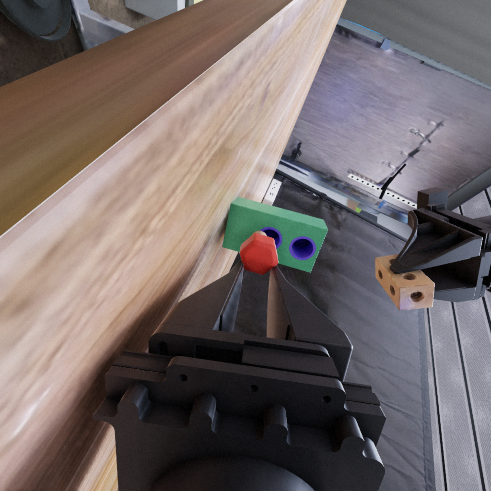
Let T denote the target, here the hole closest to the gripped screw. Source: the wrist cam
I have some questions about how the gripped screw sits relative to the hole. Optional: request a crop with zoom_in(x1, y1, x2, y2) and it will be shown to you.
zoom_in(210, 210, 310, 310)
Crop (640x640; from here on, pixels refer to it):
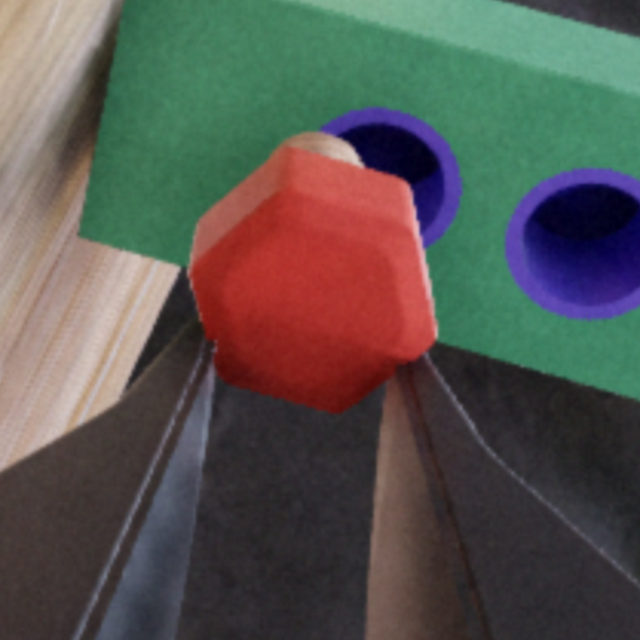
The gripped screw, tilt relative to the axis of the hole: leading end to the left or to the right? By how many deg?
Left, 8 degrees
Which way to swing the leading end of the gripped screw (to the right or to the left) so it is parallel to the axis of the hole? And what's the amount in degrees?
Right, 8 degrees
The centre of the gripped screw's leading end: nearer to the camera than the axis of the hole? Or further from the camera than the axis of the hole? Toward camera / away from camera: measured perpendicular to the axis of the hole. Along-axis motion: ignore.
Nearer
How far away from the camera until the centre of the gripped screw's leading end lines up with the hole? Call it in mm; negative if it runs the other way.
1.7
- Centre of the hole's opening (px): (378, 185)
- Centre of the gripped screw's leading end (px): (314, 175)
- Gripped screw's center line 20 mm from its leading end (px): (313, 247)
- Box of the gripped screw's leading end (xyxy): [264, 129, 364, 221]
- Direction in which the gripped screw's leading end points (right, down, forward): [0.06, -0.42, 0.90]
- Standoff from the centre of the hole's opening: 7.2 mm
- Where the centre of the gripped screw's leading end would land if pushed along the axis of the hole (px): (321, 155)
